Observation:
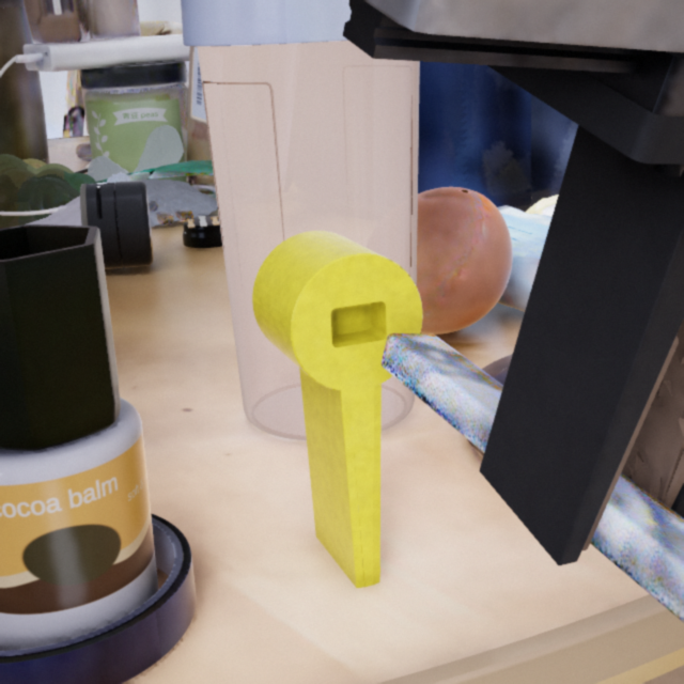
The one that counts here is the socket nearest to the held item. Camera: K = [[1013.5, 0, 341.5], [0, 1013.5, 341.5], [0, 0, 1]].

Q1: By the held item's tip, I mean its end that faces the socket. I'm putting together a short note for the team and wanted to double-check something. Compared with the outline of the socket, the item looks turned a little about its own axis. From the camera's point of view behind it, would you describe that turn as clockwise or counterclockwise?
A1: Clockwise

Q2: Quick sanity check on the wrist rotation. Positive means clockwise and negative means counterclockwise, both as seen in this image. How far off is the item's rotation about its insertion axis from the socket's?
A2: 12.2°

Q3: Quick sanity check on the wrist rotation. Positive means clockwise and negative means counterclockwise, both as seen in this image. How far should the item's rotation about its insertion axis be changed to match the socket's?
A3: -12.2°

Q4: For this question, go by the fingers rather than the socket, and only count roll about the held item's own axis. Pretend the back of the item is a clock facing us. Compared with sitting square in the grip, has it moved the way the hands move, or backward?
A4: It has moved the way the hands move, 5.6°.

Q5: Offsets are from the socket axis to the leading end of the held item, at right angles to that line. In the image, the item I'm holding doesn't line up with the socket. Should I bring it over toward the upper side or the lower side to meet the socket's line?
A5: lower

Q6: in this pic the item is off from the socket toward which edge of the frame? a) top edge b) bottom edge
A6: a

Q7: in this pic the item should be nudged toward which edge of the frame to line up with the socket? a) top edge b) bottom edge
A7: b

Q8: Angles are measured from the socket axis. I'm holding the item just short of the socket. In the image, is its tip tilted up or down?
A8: Up

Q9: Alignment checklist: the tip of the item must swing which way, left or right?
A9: right

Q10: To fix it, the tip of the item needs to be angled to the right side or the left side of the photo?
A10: It needs to be angled to the right side.
